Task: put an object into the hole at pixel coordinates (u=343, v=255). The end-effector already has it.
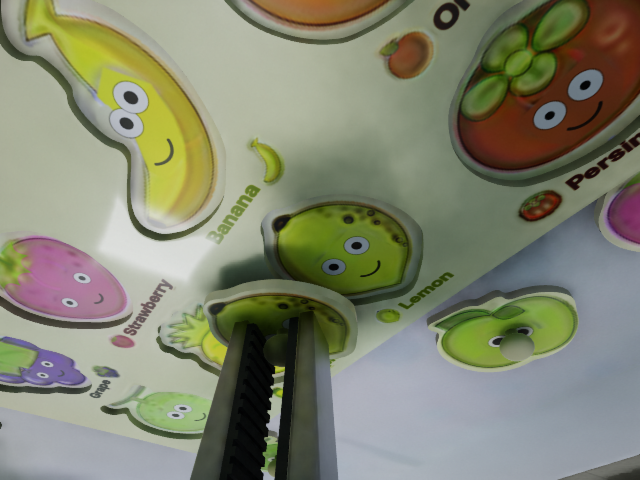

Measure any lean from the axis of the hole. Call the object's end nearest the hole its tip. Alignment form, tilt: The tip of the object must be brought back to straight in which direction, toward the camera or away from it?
The tip must be brought back 5° away from the camera.
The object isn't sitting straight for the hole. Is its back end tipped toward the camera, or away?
Away
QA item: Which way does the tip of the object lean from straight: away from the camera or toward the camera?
The tip leans 5° toward the camera.
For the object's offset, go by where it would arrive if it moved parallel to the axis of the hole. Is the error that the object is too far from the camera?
Yes
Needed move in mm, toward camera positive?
23.0 mm
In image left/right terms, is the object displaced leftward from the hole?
Yes
